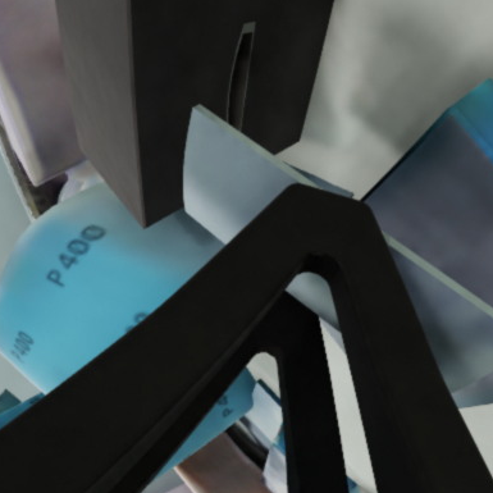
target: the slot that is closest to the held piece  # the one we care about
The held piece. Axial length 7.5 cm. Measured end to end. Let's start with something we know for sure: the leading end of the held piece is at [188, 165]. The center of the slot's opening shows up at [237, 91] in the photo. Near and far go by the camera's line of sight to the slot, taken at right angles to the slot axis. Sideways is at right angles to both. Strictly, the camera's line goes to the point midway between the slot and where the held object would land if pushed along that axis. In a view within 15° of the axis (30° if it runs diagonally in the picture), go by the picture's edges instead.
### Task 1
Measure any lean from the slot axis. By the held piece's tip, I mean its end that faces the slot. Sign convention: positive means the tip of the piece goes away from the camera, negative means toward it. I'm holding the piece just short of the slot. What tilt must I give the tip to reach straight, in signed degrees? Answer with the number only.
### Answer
8
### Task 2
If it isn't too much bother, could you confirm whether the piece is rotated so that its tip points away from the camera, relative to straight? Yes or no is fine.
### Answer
No
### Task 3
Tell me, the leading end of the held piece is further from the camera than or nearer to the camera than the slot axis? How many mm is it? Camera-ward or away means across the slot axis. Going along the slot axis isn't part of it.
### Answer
Nearer, 17 mm
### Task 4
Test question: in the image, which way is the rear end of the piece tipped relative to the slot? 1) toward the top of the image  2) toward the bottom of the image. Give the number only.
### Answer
1
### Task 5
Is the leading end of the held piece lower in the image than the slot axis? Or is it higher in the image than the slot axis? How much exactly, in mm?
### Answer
Lower, 21 mm
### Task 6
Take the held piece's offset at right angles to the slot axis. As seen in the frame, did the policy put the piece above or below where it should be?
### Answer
Below
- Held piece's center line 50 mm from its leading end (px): [378, 305]
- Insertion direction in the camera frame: [-0.65, -0.59, 0.48]
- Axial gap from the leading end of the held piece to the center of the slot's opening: 15 mm
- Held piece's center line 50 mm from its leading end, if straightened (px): [358, 330]
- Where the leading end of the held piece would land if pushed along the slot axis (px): [152, 128]
